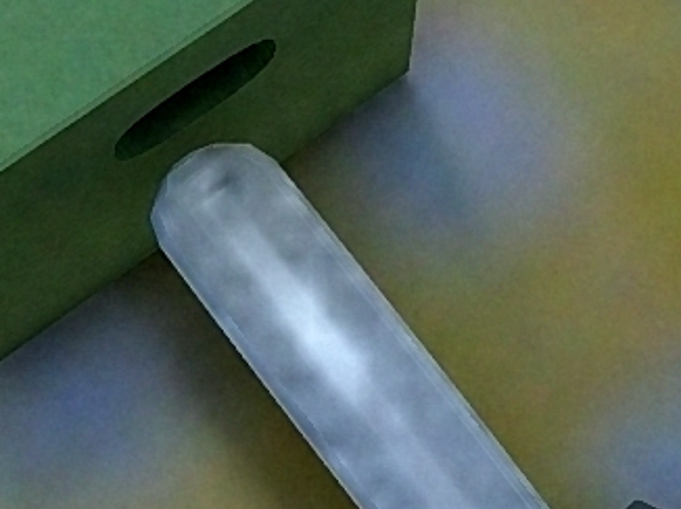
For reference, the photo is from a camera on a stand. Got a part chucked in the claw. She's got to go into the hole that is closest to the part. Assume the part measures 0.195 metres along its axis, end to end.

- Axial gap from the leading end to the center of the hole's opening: 3.3 mm
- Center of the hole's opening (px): (196, 99)
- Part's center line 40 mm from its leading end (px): (421, 480)
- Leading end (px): (185, 158)
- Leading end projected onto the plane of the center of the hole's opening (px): (166, 133)
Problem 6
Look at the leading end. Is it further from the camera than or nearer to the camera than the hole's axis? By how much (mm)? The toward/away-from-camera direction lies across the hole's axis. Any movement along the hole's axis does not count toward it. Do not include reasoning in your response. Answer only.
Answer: Further, 3.4 mm
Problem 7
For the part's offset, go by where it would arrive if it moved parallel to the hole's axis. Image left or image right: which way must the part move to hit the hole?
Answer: Image right
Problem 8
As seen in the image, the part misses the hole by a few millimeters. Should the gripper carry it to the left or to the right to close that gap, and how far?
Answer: To the right, 4.3 mm
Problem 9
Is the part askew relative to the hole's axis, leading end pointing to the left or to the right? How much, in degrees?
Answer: Right, 1.0 deg
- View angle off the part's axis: 76.4 deg
